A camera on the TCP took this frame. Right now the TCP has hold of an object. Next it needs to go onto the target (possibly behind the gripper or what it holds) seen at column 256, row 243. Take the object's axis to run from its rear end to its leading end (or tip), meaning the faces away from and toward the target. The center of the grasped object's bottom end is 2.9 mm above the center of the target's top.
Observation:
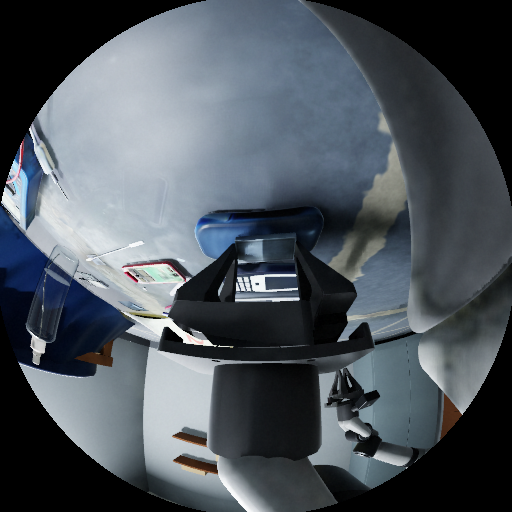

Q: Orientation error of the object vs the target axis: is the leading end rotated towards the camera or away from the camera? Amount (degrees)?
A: 6 degrees away
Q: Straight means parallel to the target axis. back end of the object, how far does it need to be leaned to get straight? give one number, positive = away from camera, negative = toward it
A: +6°
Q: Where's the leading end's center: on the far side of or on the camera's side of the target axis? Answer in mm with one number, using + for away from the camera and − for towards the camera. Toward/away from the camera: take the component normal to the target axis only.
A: 0.4
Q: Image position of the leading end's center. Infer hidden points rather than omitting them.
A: (265, 246)
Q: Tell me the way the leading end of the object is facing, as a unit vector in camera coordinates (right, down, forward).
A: [0.03, -0.76, 0.64]
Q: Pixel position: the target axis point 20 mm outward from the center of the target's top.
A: (256, 262)
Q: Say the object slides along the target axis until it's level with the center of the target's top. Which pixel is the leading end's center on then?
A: (265, 243)
